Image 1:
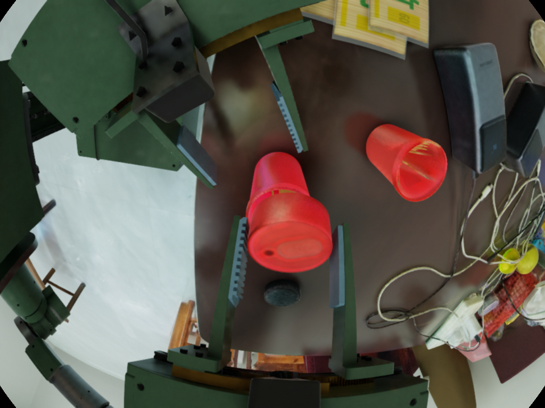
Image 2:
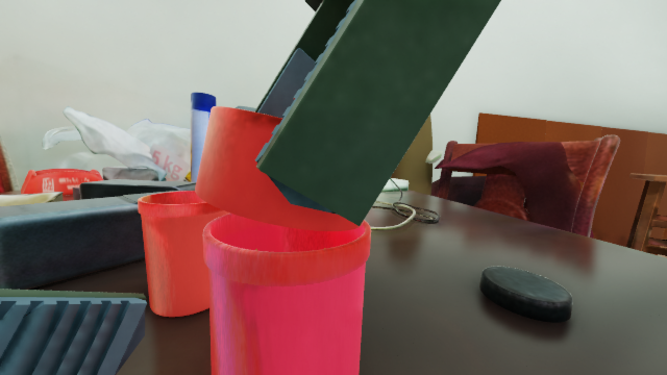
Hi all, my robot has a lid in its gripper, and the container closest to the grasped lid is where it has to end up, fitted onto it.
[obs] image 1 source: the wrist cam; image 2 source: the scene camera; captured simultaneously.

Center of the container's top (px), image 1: (281, 219)
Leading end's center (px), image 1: (290, 223)
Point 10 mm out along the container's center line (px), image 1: (281, 228)
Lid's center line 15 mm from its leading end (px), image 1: (289, 241)
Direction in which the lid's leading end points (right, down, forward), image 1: [0.08, -0.66, 0.75]
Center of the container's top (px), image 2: (292, 222)
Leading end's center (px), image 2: (285, 201)
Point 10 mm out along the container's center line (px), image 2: (292, 189)
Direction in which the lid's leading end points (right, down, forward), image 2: [-0.24, 0.96, 0.12]
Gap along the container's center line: 5.4 mm
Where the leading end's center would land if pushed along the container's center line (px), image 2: (285, 217)
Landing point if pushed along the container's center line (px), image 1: (289, 218)

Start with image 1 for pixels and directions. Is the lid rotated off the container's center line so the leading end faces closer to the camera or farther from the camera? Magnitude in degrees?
10.0° closer

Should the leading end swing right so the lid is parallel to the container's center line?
No

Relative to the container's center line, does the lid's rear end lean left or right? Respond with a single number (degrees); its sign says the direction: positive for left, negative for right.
5.7

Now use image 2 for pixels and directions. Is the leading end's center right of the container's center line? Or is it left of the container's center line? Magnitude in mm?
2.1 mm left
